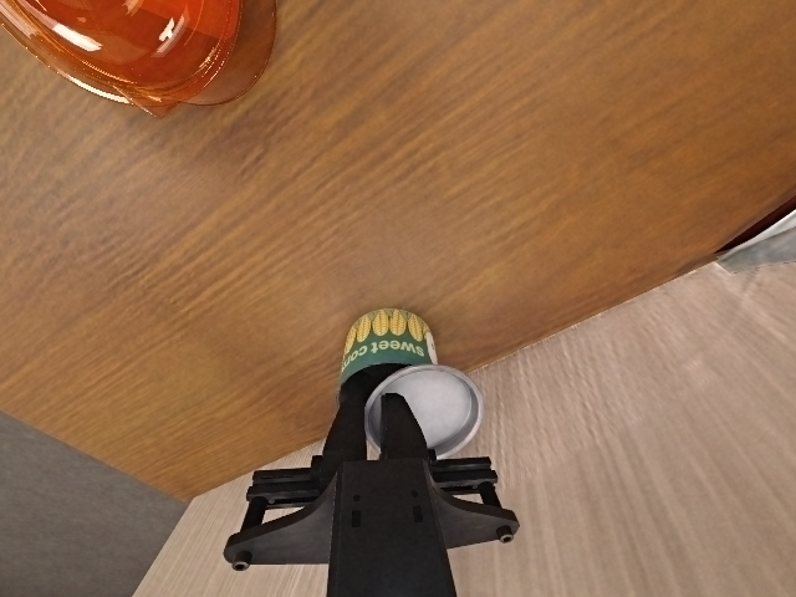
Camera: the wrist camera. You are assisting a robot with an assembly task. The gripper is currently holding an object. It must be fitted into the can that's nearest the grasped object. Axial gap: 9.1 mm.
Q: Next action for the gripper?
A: Swing the object's rear end 5.9° left and 9.5° away from the camera, pivoting on its leading end. Shift the object 18 mm left and 3 mm away from the camera. Then push it straight in.
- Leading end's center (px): (421, 407)
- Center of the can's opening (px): (390, 401)
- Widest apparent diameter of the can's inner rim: 103 px
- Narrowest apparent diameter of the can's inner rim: 71 px
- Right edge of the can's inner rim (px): (442, 397)
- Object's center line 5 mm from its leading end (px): (423, 413)
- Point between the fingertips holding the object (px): (371, 410)
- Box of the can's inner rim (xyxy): [338, 362, 441, 433]
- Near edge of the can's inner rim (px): (386, 361)
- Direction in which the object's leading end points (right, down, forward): [-0.12, -0.35, 0.93]
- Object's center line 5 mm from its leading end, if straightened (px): (422, 415)
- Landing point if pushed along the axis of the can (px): (420, 395)
